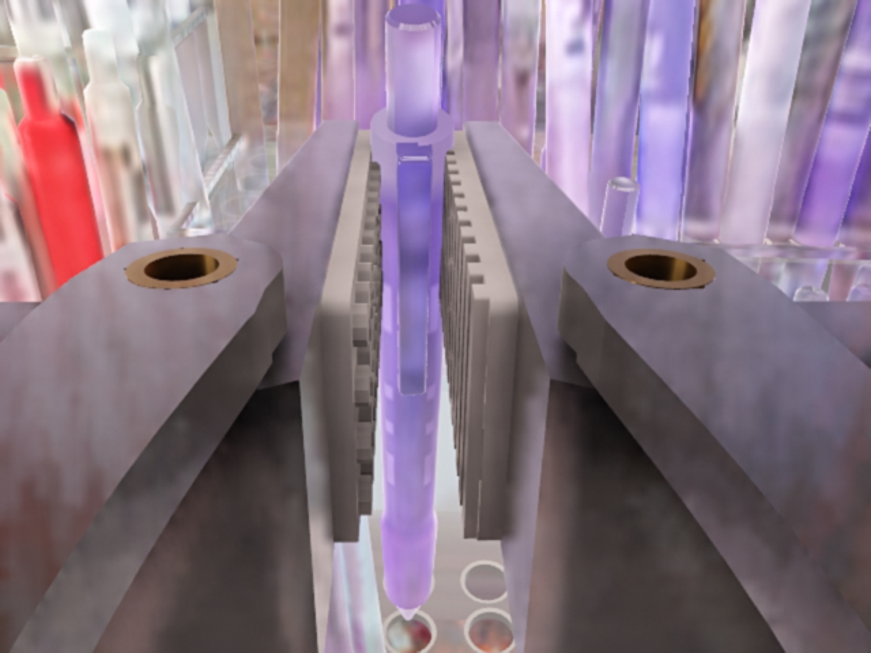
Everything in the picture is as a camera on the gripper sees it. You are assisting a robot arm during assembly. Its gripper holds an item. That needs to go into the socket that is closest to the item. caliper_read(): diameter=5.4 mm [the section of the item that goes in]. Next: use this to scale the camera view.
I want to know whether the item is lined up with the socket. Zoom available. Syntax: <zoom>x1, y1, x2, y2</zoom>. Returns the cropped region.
<zoom>320, 493, 480, 653</zoom>
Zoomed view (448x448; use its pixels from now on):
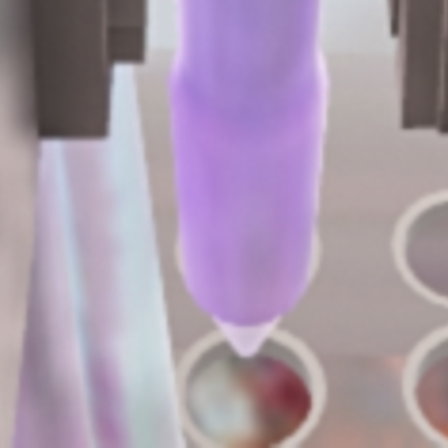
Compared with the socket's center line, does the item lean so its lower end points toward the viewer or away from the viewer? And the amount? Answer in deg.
Away, 11°
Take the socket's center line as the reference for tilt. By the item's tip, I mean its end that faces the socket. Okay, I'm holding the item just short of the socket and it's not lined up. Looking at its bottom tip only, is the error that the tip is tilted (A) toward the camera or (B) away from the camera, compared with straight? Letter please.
B
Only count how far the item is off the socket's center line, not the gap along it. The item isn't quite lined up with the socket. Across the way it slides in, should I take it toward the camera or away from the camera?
away
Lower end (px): (246, 350)
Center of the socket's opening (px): (248, 390)
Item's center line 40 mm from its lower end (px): (248, 109)
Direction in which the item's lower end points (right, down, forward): [-0.03, 0.70, 0.71]
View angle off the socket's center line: 34°
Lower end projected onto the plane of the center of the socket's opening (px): (245, 421)
